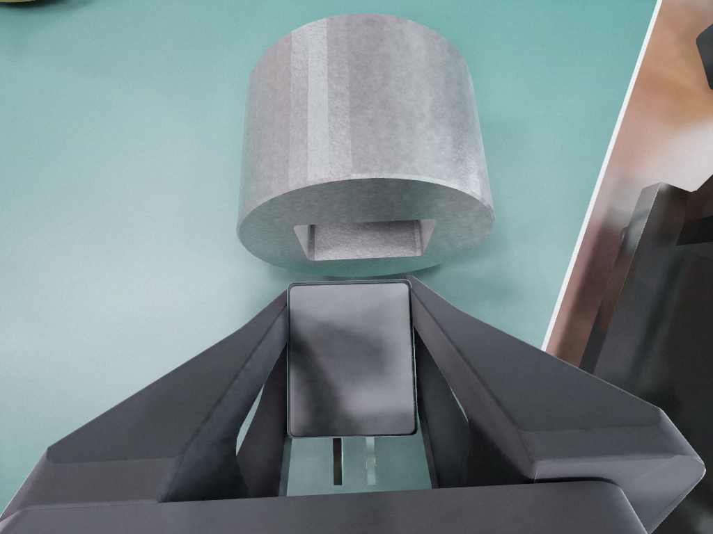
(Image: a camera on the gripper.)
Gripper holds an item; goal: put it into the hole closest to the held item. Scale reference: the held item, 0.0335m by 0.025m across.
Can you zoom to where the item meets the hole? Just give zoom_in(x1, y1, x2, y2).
zoom_in(150, 90, 570, 510)
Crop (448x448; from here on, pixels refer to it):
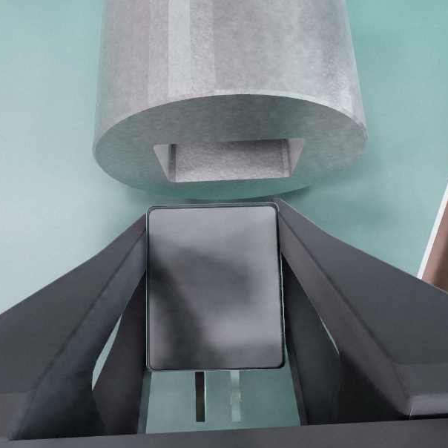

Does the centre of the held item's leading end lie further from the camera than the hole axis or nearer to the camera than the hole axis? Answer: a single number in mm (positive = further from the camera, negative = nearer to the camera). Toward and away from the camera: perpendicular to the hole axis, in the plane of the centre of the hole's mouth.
+13.6

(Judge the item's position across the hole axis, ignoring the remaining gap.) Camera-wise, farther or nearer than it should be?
Farther

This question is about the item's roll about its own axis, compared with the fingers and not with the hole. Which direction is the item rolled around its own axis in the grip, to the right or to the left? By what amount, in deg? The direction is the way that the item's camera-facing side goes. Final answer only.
0.3° left

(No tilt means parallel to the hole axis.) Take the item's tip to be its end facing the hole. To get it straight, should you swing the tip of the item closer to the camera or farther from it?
farther

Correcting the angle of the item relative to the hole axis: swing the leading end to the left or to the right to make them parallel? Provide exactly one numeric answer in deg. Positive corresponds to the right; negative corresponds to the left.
-0.7

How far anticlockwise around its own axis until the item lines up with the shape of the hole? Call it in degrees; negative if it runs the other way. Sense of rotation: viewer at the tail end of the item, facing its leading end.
+0.9
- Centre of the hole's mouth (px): [229, 162]
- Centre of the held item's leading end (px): [213, 207]
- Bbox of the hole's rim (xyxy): [151, 137, 307, 182]
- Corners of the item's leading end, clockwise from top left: [145, 204], [279, 201], [268, 209], [160, 212]
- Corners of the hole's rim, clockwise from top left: [151, 144], [307, 137], [291, 177], [169, 182]
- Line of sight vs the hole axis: 68.4°
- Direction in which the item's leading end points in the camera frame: [-0.03, -0.99, 0.14]
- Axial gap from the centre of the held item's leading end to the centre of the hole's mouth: 7.8 mm
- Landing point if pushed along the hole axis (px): [212, 181]
